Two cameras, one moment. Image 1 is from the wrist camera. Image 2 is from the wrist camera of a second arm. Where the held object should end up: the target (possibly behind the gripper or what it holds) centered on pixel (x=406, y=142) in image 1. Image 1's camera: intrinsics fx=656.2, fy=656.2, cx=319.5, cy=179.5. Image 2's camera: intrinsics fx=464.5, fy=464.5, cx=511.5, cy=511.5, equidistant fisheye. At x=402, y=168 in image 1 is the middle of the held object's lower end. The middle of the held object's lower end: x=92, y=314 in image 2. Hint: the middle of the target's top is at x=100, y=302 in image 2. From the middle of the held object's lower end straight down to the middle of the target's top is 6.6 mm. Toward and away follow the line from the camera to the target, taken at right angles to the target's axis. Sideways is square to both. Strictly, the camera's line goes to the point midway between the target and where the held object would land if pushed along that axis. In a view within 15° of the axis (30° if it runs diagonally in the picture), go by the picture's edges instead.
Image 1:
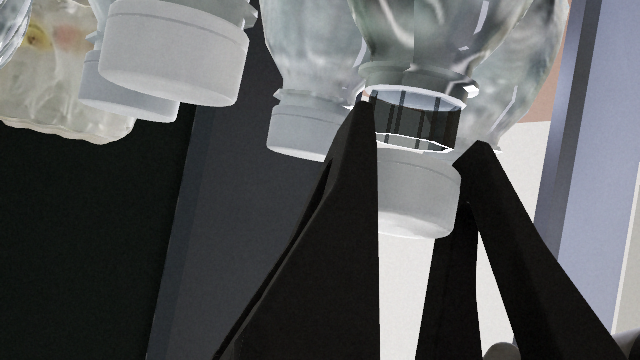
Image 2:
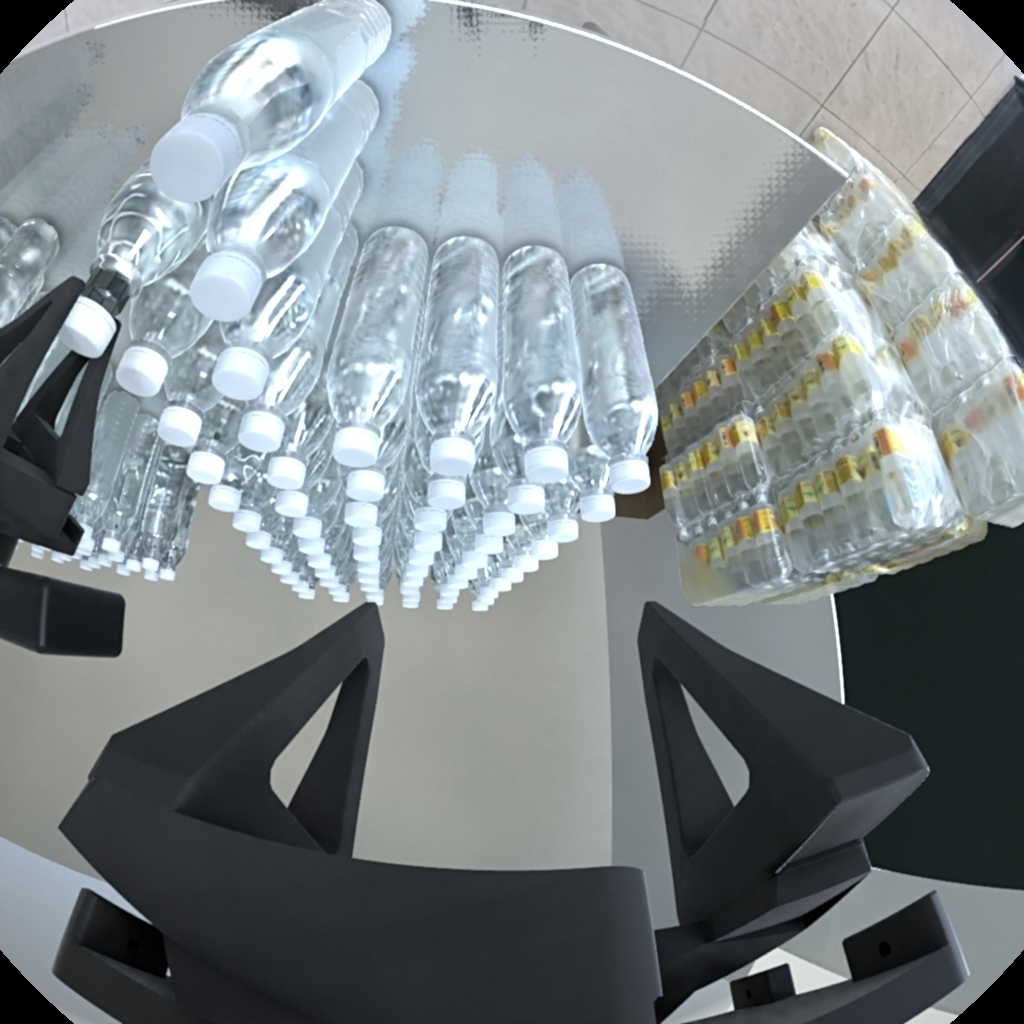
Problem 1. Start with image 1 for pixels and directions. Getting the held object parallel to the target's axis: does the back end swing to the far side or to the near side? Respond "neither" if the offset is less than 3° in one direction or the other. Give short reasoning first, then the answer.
If it were straight, the held object would be seen about 85° from end-on
It's seen about 72° from end-on
Its back end leans 85 - 72 = 13° to the near side, so its leading end points to the far side
Final answer: far side
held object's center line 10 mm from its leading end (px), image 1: x=395, y=207
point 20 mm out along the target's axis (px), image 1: x=391, y=222
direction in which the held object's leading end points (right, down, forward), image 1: [0.20, -0.94, 0.26]
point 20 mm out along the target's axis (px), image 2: x=80, y=337
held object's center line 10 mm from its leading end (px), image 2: x=80, y=333
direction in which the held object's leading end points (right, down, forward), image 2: [0.19, -0.93, 0.30]
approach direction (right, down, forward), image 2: [-0.01, -0.93, 0.36]
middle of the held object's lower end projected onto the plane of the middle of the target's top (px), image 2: x=98, y=303
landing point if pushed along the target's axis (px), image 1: x=407, y=142

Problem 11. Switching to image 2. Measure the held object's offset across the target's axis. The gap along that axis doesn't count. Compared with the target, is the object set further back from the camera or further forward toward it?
Further back

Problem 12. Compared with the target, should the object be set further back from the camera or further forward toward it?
Further forward
